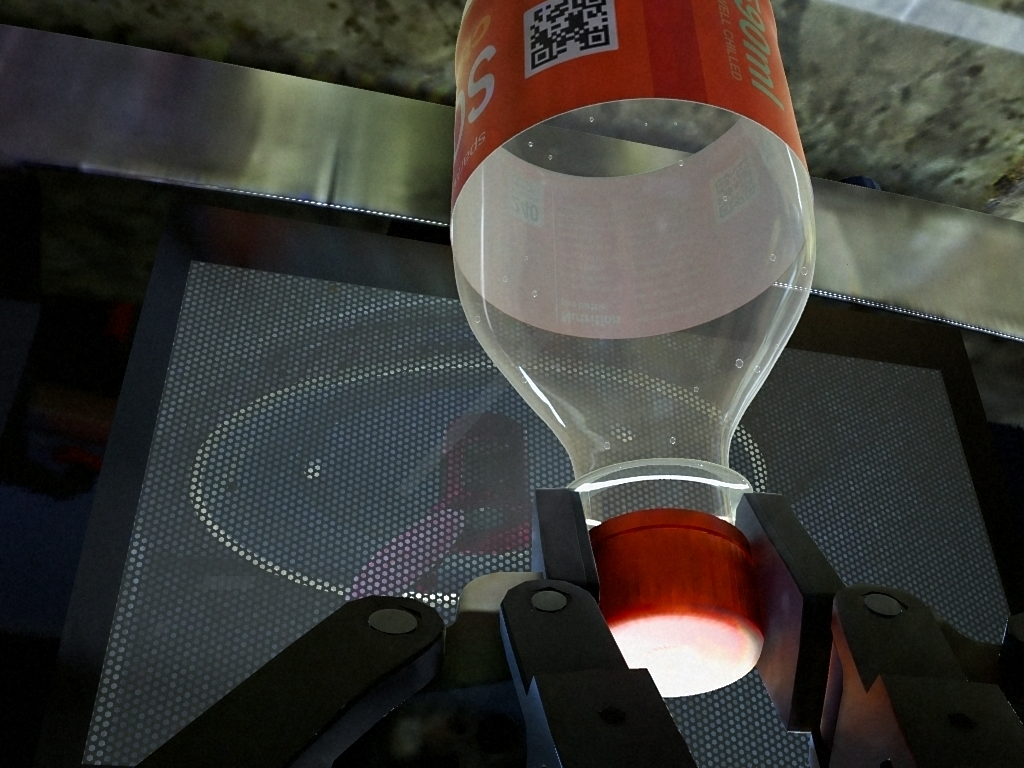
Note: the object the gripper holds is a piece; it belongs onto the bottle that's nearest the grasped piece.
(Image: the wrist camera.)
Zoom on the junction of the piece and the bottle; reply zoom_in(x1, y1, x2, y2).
zoom_in(500, 390, 830, 720)
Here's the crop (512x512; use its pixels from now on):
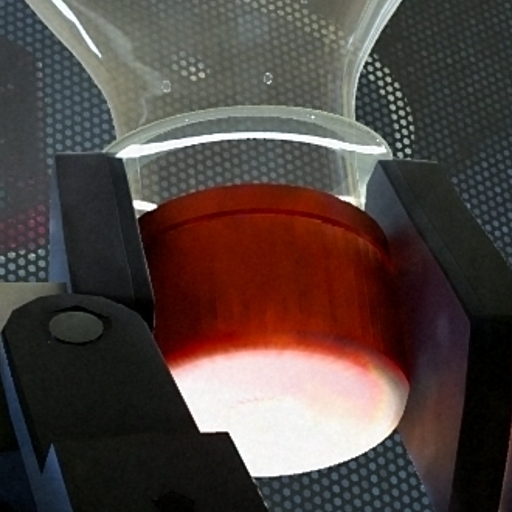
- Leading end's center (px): [247, 266]
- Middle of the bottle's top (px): [240, 189]
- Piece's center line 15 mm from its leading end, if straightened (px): [260, 409]
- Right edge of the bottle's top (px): [396, 177]
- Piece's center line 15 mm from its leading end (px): [260, 397]
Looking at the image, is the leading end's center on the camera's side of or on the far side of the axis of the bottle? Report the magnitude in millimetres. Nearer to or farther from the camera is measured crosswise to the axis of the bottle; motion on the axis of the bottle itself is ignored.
Camera's side, 0.3 mm
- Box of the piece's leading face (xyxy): [106, 183, 390, 339]
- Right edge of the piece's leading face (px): [391, 256]
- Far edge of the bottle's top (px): [245, 247]
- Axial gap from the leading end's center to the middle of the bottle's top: 8.9 mm
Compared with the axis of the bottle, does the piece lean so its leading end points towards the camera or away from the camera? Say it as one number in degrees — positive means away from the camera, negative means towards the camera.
11
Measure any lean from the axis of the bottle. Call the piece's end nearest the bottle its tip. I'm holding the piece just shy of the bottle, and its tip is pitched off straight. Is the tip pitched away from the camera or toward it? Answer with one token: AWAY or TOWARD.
AWAY
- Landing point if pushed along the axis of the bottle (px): [240, 188]
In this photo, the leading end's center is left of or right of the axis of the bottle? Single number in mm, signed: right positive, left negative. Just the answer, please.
0.0
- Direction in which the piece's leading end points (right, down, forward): [0.02, -0.73, 0.68]
